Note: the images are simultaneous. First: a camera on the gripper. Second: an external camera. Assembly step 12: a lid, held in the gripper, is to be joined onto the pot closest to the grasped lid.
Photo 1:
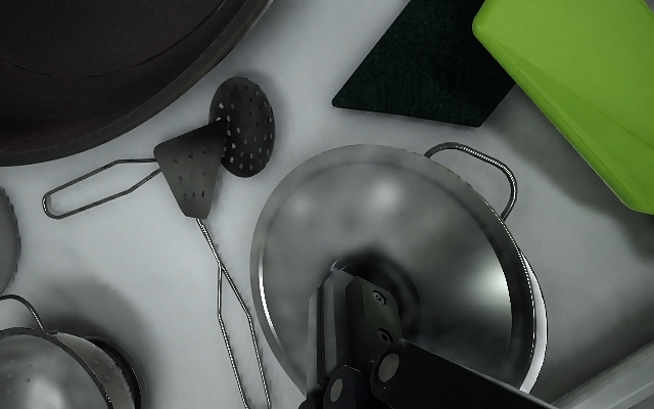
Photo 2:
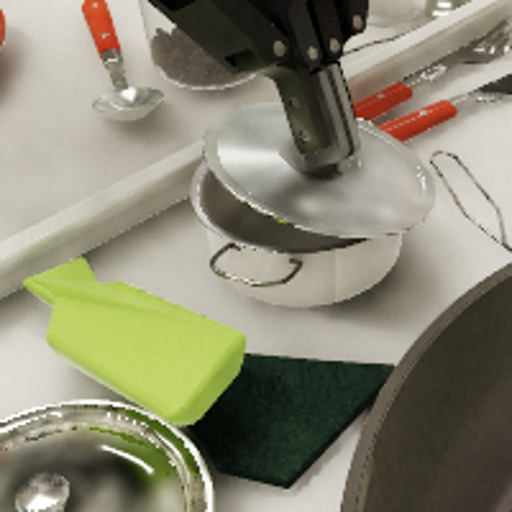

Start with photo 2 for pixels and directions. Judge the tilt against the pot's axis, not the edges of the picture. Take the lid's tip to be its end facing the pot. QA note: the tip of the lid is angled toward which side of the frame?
Left

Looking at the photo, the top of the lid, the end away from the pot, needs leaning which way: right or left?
left

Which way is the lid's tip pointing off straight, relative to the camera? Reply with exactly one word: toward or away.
toward

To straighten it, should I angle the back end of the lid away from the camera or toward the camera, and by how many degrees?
Toward the camera, 3 degrees

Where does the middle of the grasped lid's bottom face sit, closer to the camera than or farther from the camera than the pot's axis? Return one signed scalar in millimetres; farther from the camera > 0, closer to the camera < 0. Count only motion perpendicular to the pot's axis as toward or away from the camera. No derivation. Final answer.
-15.5

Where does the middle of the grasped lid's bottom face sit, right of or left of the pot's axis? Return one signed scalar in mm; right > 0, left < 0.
+7.9

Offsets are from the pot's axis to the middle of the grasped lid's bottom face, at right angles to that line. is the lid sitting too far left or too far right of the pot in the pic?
too far right

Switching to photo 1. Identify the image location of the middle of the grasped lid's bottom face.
(370, 297)

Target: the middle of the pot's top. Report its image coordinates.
(399, 324)

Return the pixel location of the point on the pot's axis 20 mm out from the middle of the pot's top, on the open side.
(393, 347)

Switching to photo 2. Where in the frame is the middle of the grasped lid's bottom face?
(320, 166)

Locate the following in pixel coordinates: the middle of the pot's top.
(302, 181)

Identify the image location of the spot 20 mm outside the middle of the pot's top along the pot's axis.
(300, 143)

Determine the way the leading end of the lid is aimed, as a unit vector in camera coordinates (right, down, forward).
[-0.24, 0.82, 0.51]

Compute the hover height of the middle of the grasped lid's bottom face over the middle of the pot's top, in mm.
17.9 mm

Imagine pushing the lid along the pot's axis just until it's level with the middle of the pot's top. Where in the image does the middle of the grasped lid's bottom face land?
(321, 201)

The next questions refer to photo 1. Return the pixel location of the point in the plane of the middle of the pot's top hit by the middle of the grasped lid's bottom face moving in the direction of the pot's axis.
(378, 281)

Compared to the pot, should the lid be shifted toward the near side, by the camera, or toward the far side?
Toward the far side, 12.3 mm.

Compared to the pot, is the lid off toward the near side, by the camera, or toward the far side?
Toward the near side, 12.3 mm.
